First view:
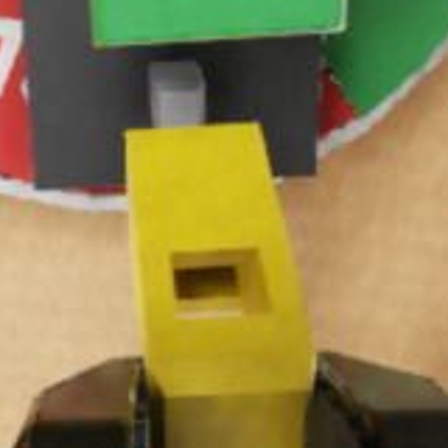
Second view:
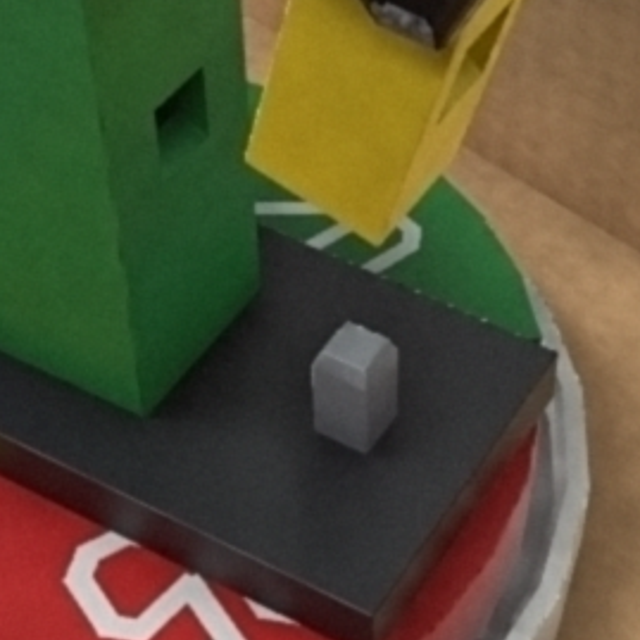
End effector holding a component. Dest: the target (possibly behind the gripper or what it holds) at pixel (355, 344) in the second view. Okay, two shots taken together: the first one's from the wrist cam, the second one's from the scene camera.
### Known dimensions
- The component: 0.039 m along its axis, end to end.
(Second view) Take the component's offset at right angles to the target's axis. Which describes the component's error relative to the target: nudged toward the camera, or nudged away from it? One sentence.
It's nudged toward the camera.
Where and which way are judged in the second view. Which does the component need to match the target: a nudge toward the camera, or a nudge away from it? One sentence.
It needs a nudge away from the camera.
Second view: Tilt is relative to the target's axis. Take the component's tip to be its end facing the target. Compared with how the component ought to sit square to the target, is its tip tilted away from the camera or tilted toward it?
Away from the camera
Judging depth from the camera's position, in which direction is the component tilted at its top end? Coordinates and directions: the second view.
Toward the camera's position
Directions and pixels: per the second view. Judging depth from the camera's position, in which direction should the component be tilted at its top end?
Away from the camera's position
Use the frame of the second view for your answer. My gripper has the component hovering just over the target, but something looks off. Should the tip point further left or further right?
Further right.
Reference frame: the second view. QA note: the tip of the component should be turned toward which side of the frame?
Right
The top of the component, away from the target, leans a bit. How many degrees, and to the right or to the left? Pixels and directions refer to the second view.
13° to the right
